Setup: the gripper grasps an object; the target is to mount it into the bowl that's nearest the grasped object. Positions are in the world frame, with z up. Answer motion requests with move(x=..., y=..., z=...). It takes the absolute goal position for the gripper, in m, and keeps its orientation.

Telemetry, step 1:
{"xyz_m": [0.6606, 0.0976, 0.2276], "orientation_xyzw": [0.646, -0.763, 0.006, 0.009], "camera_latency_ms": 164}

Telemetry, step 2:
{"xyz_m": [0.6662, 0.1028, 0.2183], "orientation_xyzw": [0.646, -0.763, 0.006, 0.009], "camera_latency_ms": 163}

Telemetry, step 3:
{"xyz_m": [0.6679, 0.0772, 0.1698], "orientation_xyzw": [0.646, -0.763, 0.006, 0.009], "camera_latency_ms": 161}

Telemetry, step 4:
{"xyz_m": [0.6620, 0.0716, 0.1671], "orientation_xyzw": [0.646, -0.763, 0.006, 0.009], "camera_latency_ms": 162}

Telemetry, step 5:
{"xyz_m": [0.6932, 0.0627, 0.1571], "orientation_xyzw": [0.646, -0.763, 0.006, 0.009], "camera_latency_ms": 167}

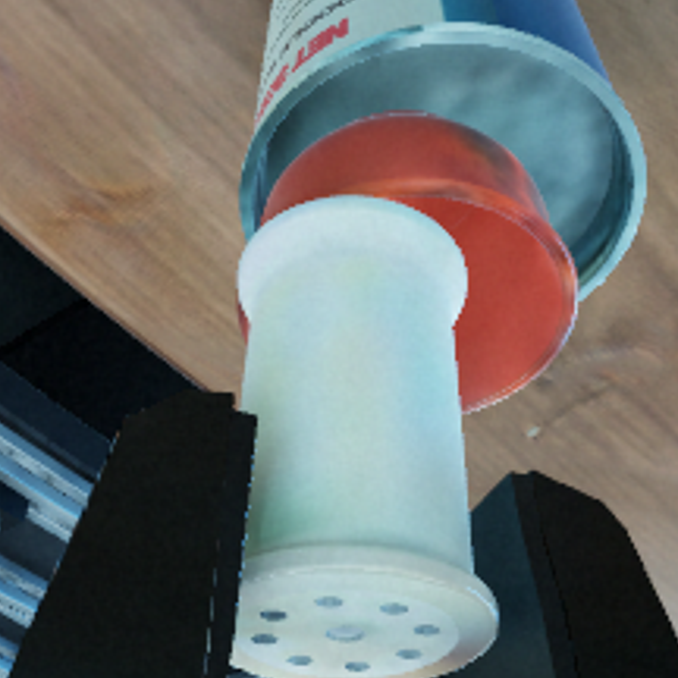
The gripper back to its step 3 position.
move(x=0.6679, y=0.0772, z=0.1698)

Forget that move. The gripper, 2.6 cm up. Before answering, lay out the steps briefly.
Now at [0.6932, 0.0627, 0.1571]
Move by [0.0000, 0.0000, 0.0260]
x: 0.6932 + 0.0000 = 0.6932
y: 0.0627 + 0.0000 = 0.0627
z: 0.1571 + 0.0260 = 0.1831
Answer: move(x=0.6932, y=0.0627, z=0.1831)

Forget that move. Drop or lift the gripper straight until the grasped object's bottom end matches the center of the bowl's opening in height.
move(x=0.6932, y=0.0627, z=0.1553)
